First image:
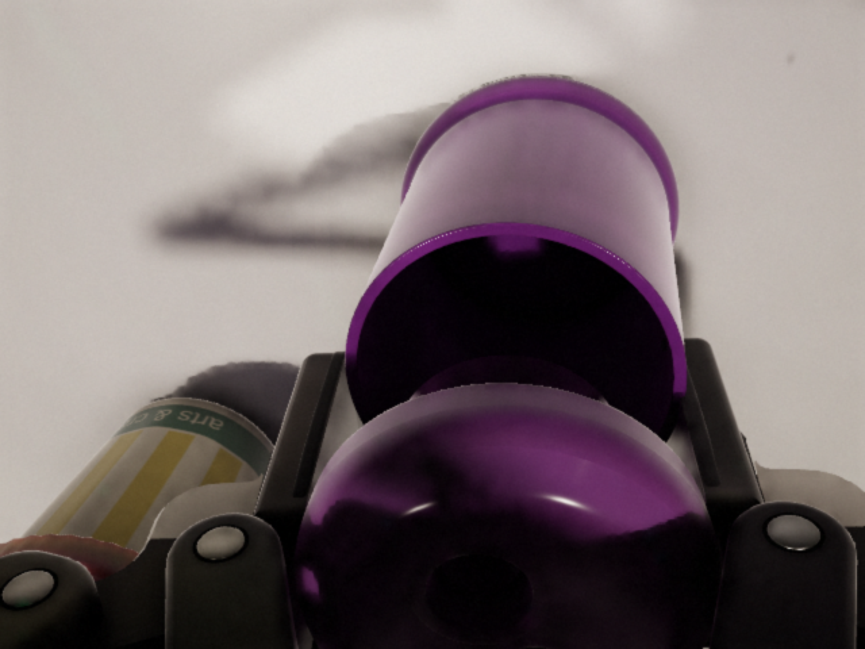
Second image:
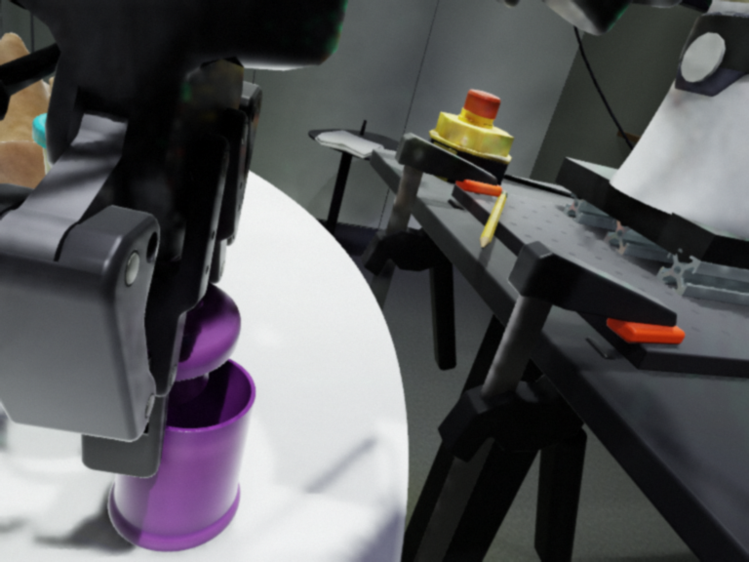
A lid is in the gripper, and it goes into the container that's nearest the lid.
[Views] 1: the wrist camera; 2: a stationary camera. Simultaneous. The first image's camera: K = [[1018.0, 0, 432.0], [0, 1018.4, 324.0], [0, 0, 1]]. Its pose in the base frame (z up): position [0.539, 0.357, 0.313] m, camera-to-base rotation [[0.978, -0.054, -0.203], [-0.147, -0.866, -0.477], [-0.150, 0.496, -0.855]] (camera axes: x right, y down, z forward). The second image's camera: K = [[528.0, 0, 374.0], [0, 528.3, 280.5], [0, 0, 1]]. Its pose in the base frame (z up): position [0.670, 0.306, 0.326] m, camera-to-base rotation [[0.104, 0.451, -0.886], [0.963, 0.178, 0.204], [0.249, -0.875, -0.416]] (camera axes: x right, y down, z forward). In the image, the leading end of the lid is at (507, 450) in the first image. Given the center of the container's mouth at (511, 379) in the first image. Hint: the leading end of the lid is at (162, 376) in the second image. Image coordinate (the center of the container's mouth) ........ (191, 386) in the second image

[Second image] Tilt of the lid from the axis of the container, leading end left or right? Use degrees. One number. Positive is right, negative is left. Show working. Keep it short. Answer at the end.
Leading end at (162, 376)
10 mm back along its center line: (163, 352)
If it were straight, that would be at (165, 351)
The difference has a component of 1.2 px left
At about 3.3 px/mm, that's 1.2 / 3.3 = 0.4 mm
Its back end leans asin(0.4 / 10) = 2° that way, so its leading end points right
=> 2
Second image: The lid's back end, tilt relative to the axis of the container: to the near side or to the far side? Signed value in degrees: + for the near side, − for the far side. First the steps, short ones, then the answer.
Leading end at (162, 376)
10 mm back along its center line: (163, 352)
If it were straight, that would be at (165, 351)
The difference has a component of 1.2 px to the near side
At about 1.83 px/mm, that's 1.2 / 1.83 = 0.7 mm
Its back end leans asin(0.7 / 10) = 4° that way, so its leading end points to the far side
=> 4
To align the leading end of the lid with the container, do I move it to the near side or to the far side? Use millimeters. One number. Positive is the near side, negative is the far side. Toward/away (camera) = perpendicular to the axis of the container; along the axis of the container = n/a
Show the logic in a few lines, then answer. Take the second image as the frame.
The second image: leading end at (162, 376), container at (191, 386)
The first image: leading end at (507, 450), container at (511, 379)
Let g be the gap along the axis, d the offset away from the second image's camera, and s the offset to the right in the second image
s ≈ -9.4 mm
In the second image it looks 2.7 mm out along the axis: 0.78 g + 0.63 d + 0.02 s = 2.7
In the first image it looks 0.8 mm across the axis (right is positive): -0.93 d - 0.37 s = 0.8
Solving: g = 1.4 mm, d = 2.9 mm
=> 2.9
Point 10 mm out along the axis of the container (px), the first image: (504, 426)
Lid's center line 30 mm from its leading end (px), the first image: (503, 630)
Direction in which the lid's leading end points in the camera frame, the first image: [0.08, -0.52, 0.85]
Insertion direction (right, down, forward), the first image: [0.15, -0.50, 0.85]
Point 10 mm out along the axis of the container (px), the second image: (194, 362)
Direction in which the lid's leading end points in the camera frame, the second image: [-0.23, 0.84, 0.48]
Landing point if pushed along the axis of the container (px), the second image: (162, 379)
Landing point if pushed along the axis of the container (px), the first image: (508, 443)
